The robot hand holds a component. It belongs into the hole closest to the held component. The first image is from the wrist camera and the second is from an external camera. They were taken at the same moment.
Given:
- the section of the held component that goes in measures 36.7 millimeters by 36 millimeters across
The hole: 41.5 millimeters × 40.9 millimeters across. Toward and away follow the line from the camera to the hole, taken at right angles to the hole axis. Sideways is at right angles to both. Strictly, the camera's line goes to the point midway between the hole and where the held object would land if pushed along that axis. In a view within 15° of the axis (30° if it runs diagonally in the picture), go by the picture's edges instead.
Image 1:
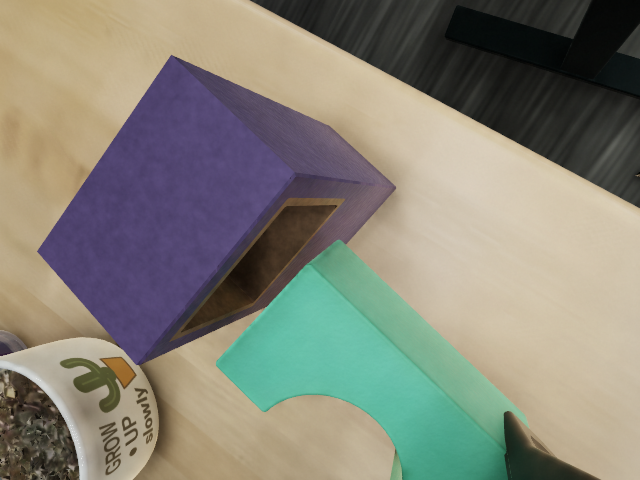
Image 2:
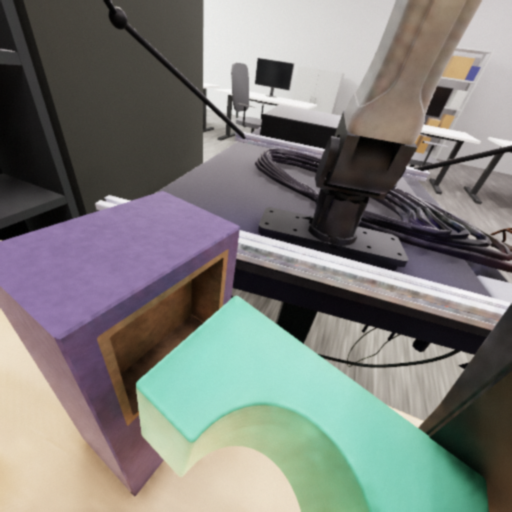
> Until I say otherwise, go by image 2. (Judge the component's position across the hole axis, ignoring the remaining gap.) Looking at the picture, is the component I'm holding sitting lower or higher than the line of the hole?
lower

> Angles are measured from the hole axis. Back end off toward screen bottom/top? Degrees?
Toward screen bottom, 4°

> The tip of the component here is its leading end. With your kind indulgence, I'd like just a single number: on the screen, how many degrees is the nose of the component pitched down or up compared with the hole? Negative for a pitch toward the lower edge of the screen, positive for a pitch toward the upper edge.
+4°

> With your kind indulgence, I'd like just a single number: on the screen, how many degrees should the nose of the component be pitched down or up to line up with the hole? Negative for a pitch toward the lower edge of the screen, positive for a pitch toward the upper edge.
-4°

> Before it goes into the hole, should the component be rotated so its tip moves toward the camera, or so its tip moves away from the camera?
It should be rotated so its tip moves away from the camera.

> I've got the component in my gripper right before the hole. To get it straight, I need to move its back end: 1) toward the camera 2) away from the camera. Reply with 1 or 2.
1

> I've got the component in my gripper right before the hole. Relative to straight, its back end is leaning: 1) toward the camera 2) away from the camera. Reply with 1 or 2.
2
